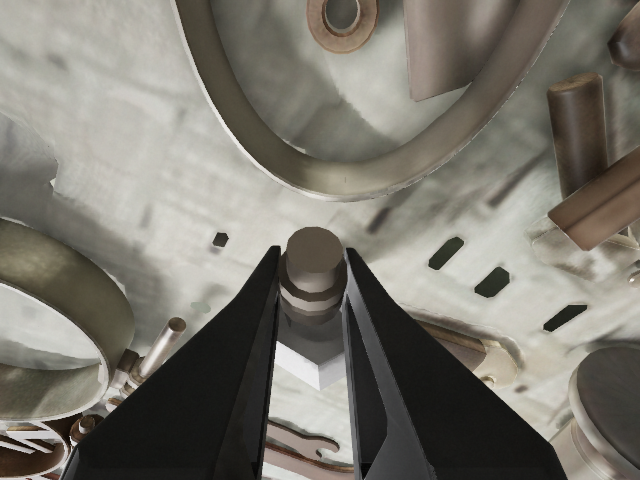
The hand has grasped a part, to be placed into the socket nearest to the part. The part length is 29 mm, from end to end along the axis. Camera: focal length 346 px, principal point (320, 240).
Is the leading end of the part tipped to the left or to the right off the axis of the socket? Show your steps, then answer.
Leading end at (310, 296)
20 mm back along its center line: (313, 265)
If it were straight, that would be at (307, 260)
The difference has a component of 5.7 px to the right
At about 3.33 px/mm, that's 5.7 / 3.33 = 1.7 mm
Its back end leans asin(1.7 / 20) = 5° that way, so its leading end points to the left
Answer: Left

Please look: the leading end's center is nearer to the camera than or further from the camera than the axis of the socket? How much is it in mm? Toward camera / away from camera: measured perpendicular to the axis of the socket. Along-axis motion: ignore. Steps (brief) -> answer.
Leading end at (310, 296), socket at (319, 308)
Gap along the axis ≈ 4.0 mm
Pushed straight in, it lands at (311, 302)
Its miss has a component of 7.3 px further from the camera
Scale that way ≈ 2.48 px/mm
Offset = 7.3 / 2.48 = 2.9 mm
Answer: Further, 2.9 mm

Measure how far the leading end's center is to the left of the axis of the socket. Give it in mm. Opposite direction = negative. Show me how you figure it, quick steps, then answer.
Leading end at (310, 296), socket at (319, 308)
Gap along the axis ≈ 4.0 mm
Pushed straight in, it lands at (311, 302)
Its miss has a component of 8.0 px to the left
Scale that way ≈ 2.84 px/mm
Offset = 8.0 / 2.84 = 2.8 mm
Answer: 2.8

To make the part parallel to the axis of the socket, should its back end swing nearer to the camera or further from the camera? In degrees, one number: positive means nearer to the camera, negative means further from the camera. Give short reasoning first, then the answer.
Leading end at (310, 296)
20 mm back along its center line: (313, 265)
If it were straight, that would be at (307, 260)
The difference has a component of 5.4 px nearer to the camera
At about 2.63 px/mm, that's 5.4 / 2.63 = 2.1 mm
Its back end leans asin(2.1 / 20) = 6° that way, so its leading end points further from the camera
Answer: -6

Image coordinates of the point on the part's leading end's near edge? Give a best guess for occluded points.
(312, 326)

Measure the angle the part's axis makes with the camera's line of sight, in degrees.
27°

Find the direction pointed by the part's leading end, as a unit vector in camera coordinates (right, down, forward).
[-0.07, 0.59, 0.81]

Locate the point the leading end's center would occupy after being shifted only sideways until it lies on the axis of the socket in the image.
(319, 302)

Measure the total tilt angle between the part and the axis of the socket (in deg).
8°
